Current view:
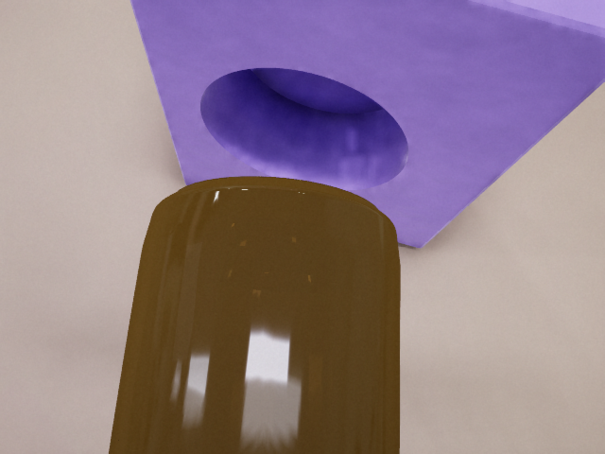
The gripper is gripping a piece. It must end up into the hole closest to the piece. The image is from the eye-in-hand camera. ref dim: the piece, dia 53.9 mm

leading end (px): (276,215)
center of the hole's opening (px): (302,140)
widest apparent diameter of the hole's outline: 215 px
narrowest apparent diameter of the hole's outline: 111 px
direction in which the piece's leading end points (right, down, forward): [0.07, -0.96, 0.28]
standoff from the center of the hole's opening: 27.0 mm
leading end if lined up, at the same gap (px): (275,234)
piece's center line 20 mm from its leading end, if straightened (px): (251,303)
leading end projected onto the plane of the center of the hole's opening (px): (305,114)
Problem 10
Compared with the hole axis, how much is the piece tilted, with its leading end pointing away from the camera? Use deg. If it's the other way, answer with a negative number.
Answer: -3.1
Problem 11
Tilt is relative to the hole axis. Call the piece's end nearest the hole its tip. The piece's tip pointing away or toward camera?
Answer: toward
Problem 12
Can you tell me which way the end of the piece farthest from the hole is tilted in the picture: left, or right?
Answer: Right
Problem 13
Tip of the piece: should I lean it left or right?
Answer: Right.
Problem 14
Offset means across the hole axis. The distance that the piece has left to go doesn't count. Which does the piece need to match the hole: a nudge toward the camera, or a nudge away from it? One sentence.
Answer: It needs a nudge away from the camera.
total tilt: 11.2°
